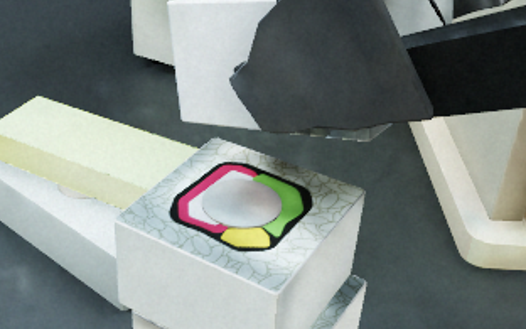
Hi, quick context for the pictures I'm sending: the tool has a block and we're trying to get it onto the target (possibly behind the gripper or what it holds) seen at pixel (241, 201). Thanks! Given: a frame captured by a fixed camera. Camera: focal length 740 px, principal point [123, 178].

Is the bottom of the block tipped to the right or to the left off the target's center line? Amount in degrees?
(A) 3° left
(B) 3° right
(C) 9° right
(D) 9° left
C

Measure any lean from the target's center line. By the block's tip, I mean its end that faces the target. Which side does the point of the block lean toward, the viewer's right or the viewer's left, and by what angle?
The viewer's right, 9°

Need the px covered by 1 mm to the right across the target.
5.0

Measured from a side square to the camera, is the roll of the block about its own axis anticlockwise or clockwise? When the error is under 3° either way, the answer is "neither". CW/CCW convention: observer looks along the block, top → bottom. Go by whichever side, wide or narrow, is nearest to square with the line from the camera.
clockwise

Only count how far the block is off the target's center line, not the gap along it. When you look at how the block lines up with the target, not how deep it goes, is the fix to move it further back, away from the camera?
No

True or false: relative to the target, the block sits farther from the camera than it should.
True

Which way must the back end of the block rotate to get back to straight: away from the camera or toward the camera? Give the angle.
Toward the camera, 12°

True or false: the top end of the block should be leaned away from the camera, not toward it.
False

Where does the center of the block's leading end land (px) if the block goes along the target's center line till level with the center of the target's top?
[306, 185]

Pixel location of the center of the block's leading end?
[316, 104]

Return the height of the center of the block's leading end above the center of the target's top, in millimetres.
19 mm

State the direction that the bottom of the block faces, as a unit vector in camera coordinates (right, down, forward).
[0.15, 0.92, 0.35]

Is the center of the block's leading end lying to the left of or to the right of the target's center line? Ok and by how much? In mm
right, 12 mm

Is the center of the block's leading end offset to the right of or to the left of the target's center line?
right
